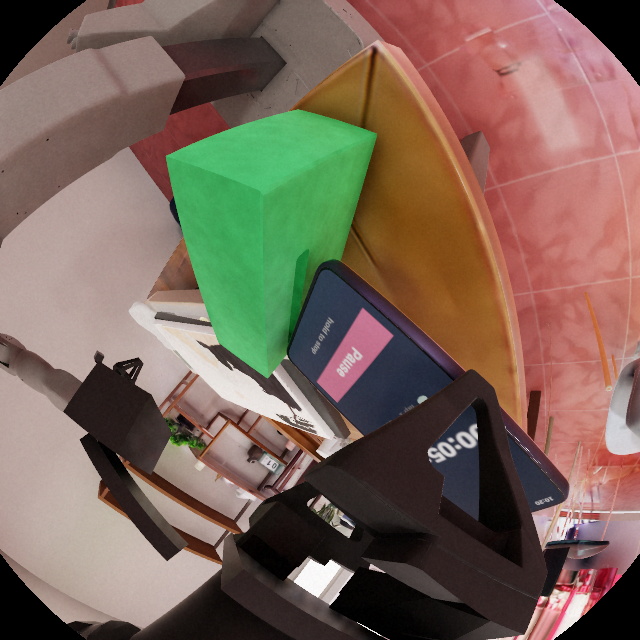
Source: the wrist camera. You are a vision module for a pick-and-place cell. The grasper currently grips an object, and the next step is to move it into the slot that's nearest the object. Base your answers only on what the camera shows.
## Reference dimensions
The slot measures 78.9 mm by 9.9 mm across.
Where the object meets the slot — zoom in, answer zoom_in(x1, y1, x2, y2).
zoom_in(180, 170, 520, 510)
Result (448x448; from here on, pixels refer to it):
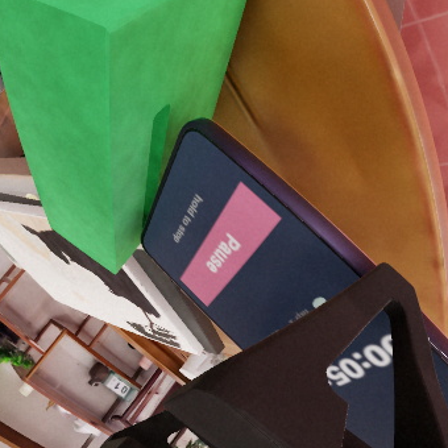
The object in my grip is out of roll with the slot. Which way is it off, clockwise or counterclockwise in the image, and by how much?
Clockwise, by 13°.
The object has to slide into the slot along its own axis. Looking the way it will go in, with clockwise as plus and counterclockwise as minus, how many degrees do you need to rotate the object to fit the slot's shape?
-13°
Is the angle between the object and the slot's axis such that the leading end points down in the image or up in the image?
up
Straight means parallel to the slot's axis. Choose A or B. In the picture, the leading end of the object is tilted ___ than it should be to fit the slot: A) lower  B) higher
B
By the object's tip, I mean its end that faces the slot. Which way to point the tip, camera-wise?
Toward the camera.
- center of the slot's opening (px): (153, 179)
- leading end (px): (162, 186)
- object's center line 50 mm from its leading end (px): (253, 274)
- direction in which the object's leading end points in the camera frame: [-0.69, -0.66, 0.30]
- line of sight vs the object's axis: 69°
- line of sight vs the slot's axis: 74°
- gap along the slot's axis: 4 mm
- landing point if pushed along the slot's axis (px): (154, 181)
